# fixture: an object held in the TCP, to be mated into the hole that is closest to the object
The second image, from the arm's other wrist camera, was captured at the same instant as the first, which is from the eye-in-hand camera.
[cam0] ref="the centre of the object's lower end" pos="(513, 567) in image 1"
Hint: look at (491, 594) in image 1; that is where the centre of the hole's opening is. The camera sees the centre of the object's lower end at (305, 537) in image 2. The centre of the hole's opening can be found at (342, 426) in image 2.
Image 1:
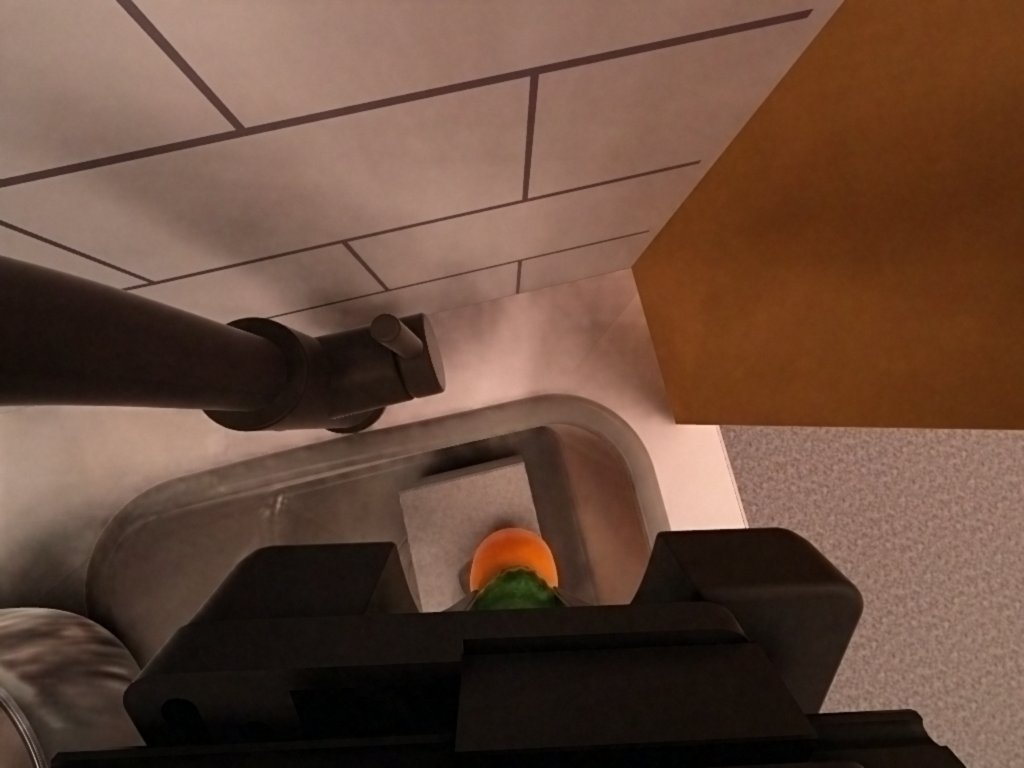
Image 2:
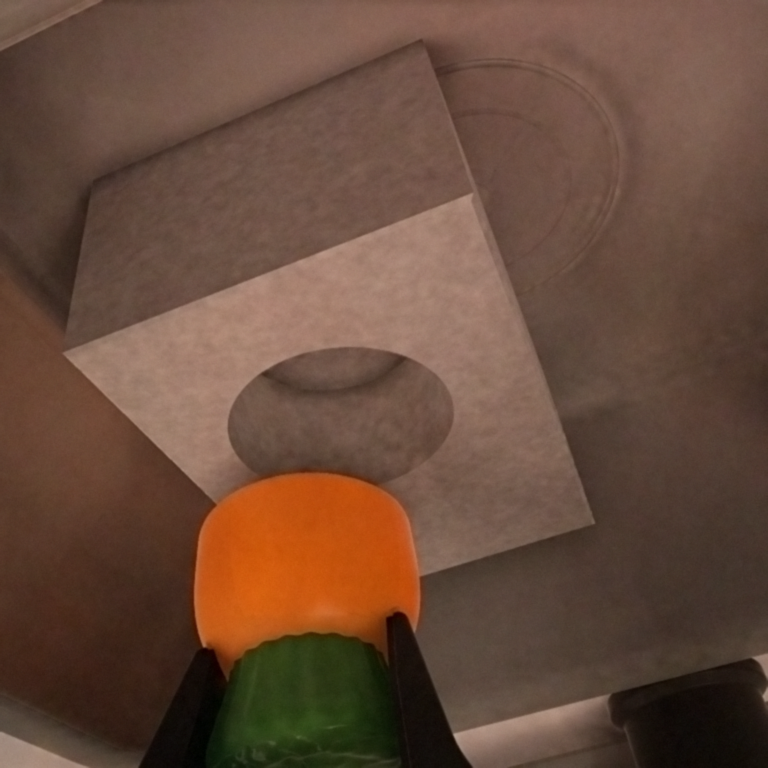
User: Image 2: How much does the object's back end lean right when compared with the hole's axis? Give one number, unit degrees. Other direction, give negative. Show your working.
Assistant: Leading end at (305, 537)
30 mm back along its center line: (316, 702)
If it were straight, that would be at (317, 706)
The difference has a component of 0.8 px left
At about 6.64 px/mm, that's 0.8 / 6.64 = 0.1 mm
Its back end leans asin(0.1 / 30) = 0° that way
So: 0

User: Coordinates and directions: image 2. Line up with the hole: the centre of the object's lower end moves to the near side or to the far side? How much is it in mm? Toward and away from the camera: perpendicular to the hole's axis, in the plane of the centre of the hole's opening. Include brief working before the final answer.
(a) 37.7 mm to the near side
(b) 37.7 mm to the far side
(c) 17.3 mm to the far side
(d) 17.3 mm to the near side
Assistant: Image 2: leading end at (305, 537), hole at (342, 426)
Image 1: leading end at (513, 567), hole at (491, 594)
Let g be the gap along the axis, d the offset away from image 2's camera, and s the offset to the right in image 2
s ≈ -8.1 mm
In image 2 it looks 18.6 mm out along the axis: 0.78 g + 0.63 d + 0.02 s = 18.6
In image 1 it looks -11.4 mm out along the axis: 0.4 g - 0.91 d - 0.04 s = -11.4
Solving: g = 10.1 mm, d = 17.3 mm
So: d

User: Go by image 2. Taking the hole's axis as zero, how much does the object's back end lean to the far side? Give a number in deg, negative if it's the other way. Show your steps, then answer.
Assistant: Leading end at (305, 537)
30 mm back along its center line: (316, 702)
If it were straight, that would be at (317, 706)
The difference has a component of 4.0 px to the near side
At about 2.58 px/mm, that's 4.0 / 2.58 = 1.6 mm
Its back end leans asin(1.6 / 30) = 3° that way, so its leading end points to the far side
So: -3
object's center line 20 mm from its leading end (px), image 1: (514, 589)
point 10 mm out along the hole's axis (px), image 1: (490, 604)
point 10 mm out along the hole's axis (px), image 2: (348, 473)
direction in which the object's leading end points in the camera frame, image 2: [-0.12, -0.70, 0.70]
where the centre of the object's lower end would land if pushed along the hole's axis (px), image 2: (302, 489)
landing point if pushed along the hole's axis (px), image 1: (513, 559)
